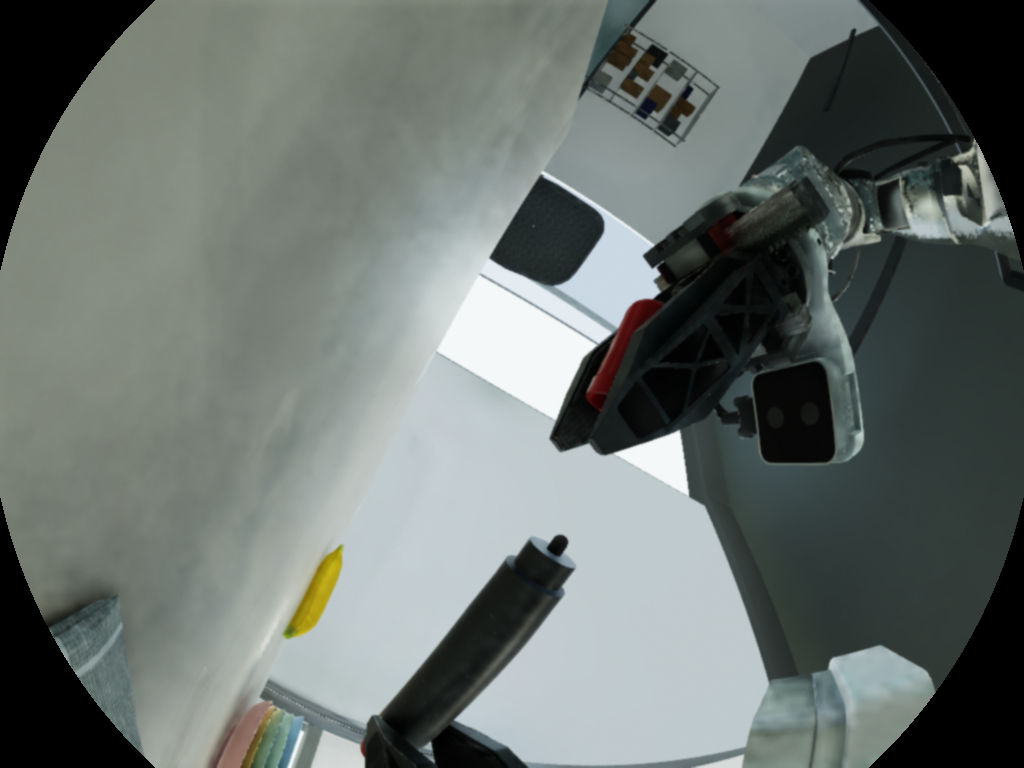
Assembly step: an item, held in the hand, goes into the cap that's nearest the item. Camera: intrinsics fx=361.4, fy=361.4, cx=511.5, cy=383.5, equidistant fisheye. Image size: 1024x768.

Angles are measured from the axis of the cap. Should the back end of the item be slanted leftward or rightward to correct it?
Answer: It should be slanted rightward.
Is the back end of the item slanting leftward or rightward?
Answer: It slants leftward.
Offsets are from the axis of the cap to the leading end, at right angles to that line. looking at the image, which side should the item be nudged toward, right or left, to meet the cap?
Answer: left
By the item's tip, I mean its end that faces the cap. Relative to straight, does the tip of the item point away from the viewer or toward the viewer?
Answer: toward
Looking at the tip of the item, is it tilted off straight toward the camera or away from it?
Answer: Toward
